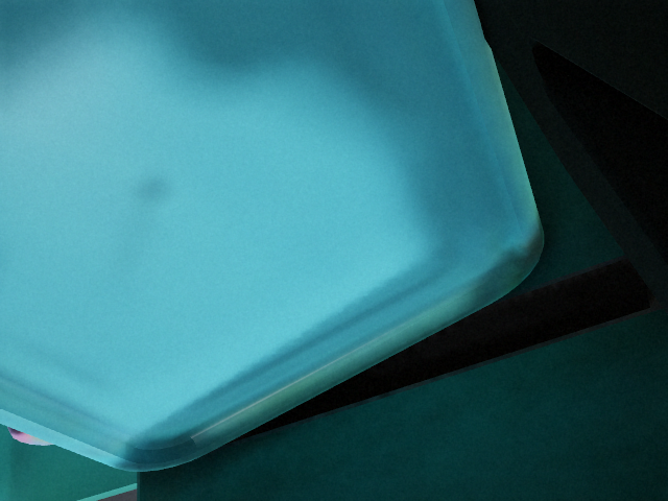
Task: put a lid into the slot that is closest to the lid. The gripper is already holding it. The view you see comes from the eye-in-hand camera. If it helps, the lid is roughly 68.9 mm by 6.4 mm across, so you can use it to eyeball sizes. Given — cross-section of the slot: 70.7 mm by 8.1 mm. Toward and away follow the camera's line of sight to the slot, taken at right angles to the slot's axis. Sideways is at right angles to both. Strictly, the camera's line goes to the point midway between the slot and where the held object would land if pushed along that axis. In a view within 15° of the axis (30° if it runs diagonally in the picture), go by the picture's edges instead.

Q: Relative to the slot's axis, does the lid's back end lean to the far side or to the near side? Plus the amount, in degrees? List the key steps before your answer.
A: Leading end at (341, 364)
50 mm back along its center line: (163, 195)
If it were straight, that would be at (140, 182)
The difference has a component of 24.1 px to the near side
At about 6.52 px/mm, that's 24.1 / 6.52 = 3.7 mm
Its back end leans asin(3.7 / 50) = 4° that way, so its leading end points to the far side
Final answer: Near side, 4 deg
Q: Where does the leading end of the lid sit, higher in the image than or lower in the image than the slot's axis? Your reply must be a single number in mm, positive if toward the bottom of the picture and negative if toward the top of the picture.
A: +7.7
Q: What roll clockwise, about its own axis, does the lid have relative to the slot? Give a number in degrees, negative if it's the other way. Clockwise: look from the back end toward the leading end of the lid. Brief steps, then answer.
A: Across its leading end, its midline runs from (177, 452) to (514, 272)
Matched to the slot, that would run from (171, 417) to (529, 306)
So it's rolled about 12° counterclockwise
Final answer: -12
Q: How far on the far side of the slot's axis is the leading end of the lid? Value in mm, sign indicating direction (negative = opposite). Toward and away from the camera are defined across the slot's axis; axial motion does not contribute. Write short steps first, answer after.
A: Leading end at (341, 364), slot at (408, 358)
Gap along the axis ≈ 2.1 mm
Pushed straight in, it lands at (346, 369)
Its miss has a component of 36.4 px to the far side
Scale that way ≈ 5.82 px/mm
Offset = 36.4 / 5.82 = 6.3 mm
Final answer: +6.3
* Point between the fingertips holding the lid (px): (119, 150)
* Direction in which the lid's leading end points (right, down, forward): [0.35, 0.45, 0.82]
